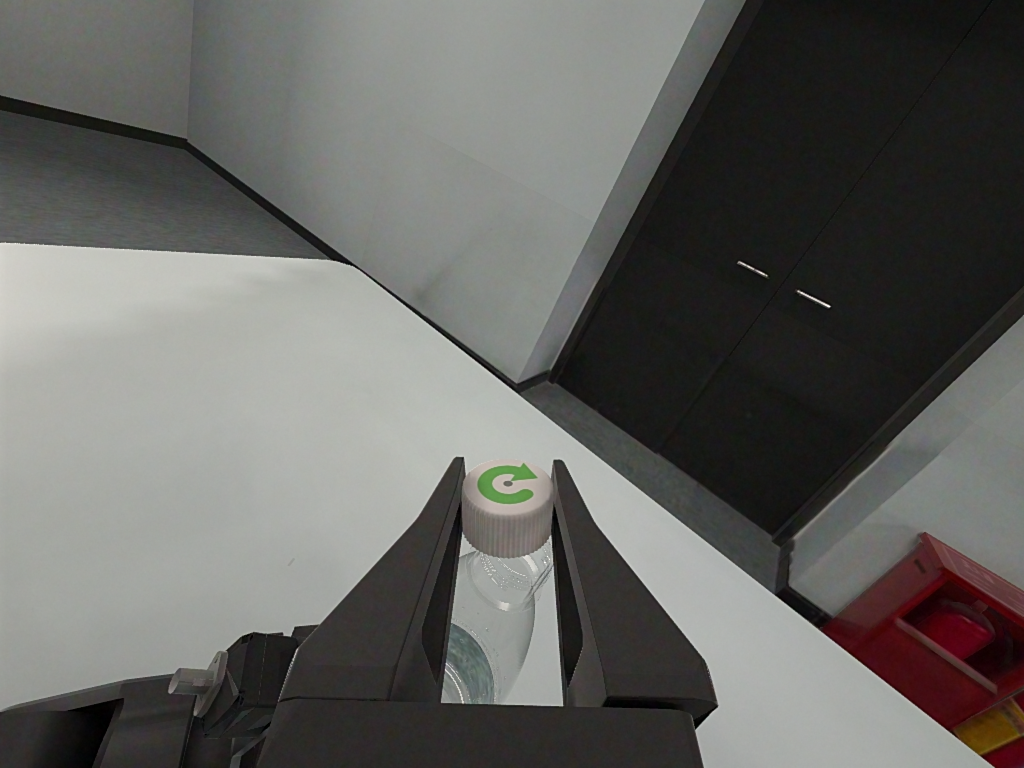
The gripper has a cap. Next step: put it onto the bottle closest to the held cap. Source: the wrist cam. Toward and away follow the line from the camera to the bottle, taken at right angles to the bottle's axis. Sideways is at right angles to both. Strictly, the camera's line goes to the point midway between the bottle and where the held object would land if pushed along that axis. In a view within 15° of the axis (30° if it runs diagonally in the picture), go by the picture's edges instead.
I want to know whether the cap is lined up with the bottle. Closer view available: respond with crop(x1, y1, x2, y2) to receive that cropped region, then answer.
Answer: crop(390, 420, 620, 650)
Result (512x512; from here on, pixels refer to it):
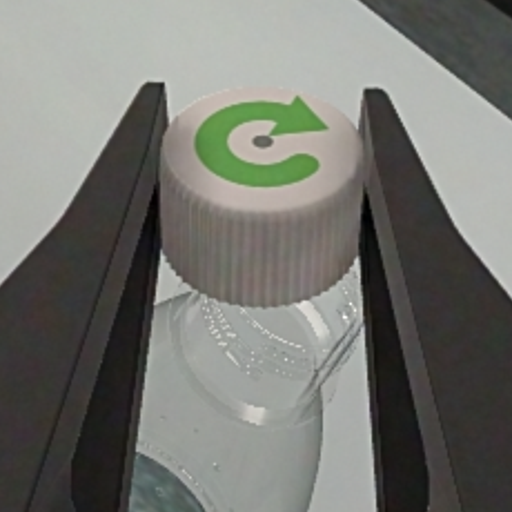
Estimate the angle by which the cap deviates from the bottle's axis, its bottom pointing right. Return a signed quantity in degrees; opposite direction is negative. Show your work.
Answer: Bottom at (260, 229)
10 mm back along its center line: (261, 178)
If it were straight, that would be at (285, 185)
The difference has a component of 24.1 px left
At about 6.66 px/mm, that's 24.1 / 6.66 = 3.6 mm
Its rear end leans asin(3.6 / 10) = 21° that way, so its bottom points right
So: 21
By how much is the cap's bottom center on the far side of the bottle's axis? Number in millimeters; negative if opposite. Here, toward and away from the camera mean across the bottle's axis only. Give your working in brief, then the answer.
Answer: Bottom at (260, 229), bottle at (293, 278)
Gap along the axis ≈ 13.3 mm
Pushed straight on, it lands at (228, 283)
Its miss has a component of 40.7 px closer to the camera
Scale that way ≈ 4.47 px/mm
Offset = 40.7 / 4.47 = 9.1 mm
So: -9.1
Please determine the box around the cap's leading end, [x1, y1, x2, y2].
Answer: [159, 163, 360, 308]
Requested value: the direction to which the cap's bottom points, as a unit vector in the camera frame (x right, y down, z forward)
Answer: [-0.03, 0.91, 0.42]
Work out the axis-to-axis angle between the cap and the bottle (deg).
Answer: 22 degrees
